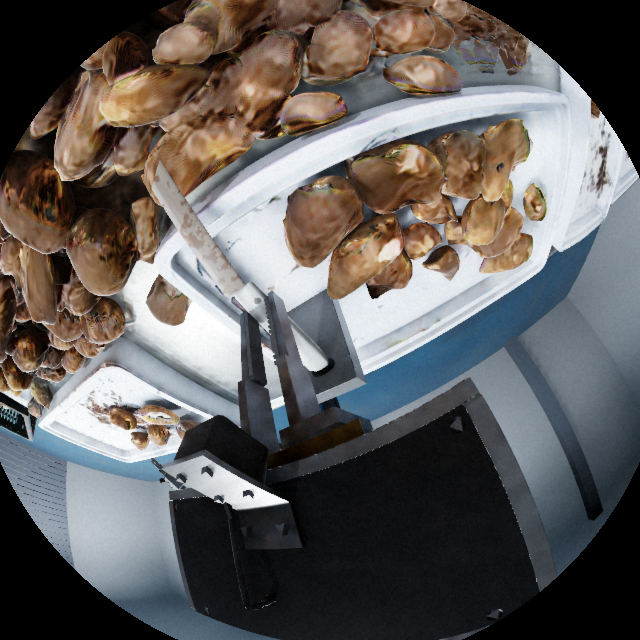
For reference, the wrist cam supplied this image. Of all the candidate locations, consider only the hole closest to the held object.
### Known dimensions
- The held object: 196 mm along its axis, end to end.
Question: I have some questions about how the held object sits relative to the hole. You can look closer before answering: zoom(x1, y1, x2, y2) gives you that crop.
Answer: zoom(270, 310, 370, 410)
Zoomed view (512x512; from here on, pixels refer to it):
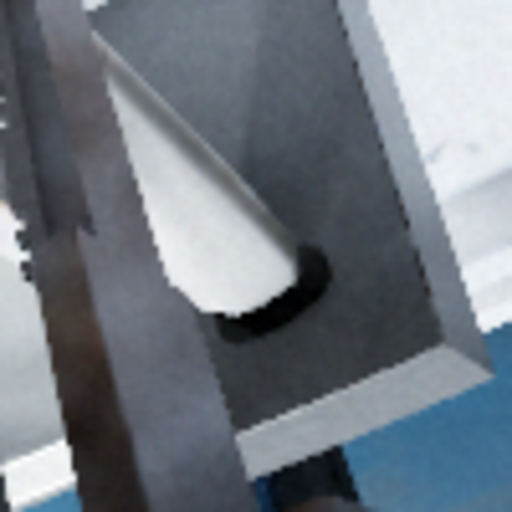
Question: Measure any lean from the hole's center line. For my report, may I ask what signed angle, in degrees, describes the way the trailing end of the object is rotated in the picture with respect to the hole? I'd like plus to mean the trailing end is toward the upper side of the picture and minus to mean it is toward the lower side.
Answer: +10.6°
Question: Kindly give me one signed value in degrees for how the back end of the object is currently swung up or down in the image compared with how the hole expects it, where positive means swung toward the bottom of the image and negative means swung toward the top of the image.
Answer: -10.6°
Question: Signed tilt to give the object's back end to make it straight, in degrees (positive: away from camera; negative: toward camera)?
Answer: -11.3°
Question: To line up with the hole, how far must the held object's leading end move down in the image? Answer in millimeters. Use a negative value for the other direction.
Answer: 0
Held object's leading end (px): x=267, y=292
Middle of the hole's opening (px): x=271, y=294
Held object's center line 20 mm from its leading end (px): x=199, y=226
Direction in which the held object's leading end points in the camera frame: [0.54, 0.64, 0.55]
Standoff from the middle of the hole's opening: 2 mm
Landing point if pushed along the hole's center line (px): x=271, y=295
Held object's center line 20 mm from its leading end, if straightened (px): x=201, y=254
